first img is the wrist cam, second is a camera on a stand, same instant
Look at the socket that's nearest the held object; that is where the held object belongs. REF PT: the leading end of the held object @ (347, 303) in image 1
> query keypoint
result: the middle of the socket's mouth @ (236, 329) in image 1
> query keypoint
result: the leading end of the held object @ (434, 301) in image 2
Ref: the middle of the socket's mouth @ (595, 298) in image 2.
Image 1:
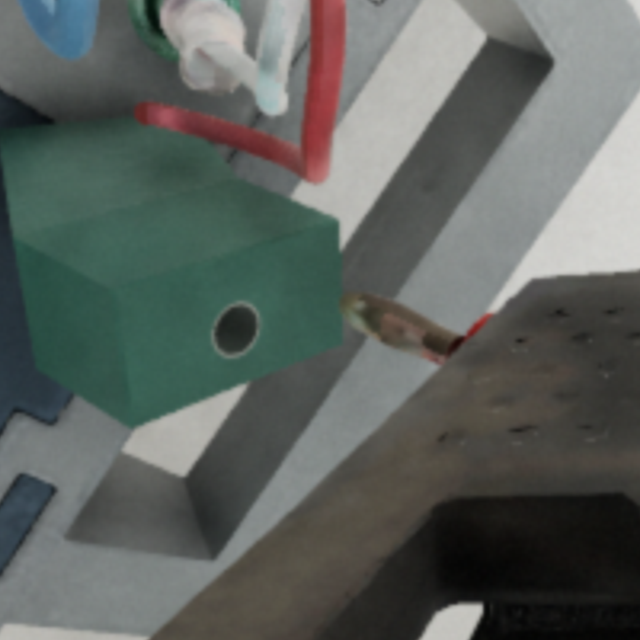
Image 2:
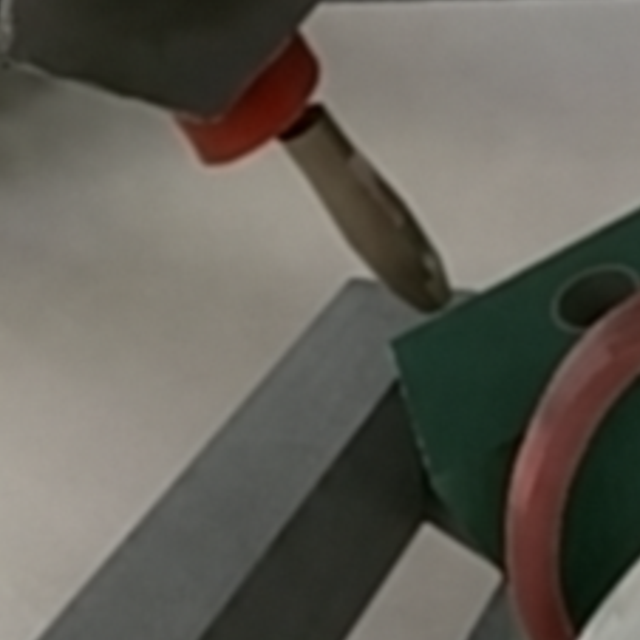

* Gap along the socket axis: 7.3 mm
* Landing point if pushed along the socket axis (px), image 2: (495, 384)
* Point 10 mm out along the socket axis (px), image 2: (515, 180)
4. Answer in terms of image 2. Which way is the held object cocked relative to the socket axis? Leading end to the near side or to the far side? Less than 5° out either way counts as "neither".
neither
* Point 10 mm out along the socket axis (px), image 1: (304, 365)
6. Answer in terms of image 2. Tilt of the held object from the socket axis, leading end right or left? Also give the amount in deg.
Left, 0.8°
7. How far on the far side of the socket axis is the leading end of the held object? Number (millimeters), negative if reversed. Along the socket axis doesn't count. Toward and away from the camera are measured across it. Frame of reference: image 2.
-2.2
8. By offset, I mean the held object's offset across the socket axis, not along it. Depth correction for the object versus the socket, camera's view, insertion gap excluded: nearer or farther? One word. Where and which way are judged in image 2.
farther
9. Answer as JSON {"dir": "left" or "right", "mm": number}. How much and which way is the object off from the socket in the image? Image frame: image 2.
{"dir": "left", "mm": 7.9}
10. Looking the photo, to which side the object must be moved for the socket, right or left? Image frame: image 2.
Right
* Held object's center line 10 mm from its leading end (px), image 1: (420, 337)
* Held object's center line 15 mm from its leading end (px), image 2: (300, 113)
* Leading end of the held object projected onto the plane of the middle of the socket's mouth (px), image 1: (298, 280)
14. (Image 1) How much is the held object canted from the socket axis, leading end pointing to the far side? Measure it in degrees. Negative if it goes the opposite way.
0.7
